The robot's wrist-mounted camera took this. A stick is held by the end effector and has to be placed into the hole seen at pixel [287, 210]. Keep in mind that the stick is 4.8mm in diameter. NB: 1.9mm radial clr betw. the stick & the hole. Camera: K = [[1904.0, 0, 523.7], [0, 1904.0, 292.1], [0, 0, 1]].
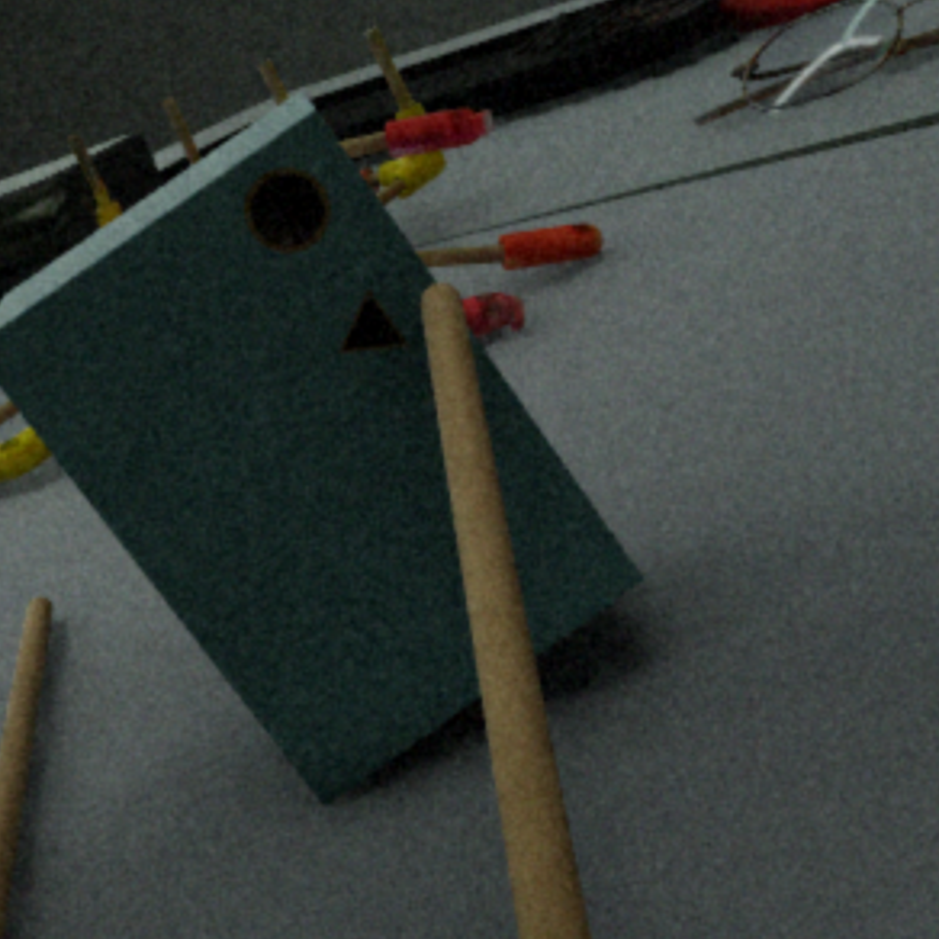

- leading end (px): [440, 300]
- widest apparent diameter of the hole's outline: 74 px
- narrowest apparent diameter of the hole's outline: 72 px
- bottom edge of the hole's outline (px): [288, 247]
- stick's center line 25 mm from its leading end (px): [459, 404]
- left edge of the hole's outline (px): [250, 211]
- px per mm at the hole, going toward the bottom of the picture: 8.4
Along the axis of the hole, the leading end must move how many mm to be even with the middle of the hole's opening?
Hard to tell from nearly end-on: probably 0 to 22 mm. A look from the side would help.
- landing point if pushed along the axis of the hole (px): [430, 286]
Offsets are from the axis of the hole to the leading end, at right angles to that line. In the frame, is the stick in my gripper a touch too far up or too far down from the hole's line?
down
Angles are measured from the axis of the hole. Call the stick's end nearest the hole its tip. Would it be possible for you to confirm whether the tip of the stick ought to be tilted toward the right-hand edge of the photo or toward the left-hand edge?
It ought to be tilted toward the left-hand edge.
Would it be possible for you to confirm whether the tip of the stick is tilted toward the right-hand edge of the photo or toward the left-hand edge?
It is tilted toward the right-hand edge.
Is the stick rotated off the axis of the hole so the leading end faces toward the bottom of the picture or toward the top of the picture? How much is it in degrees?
up, 16°
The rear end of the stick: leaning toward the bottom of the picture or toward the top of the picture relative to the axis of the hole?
down
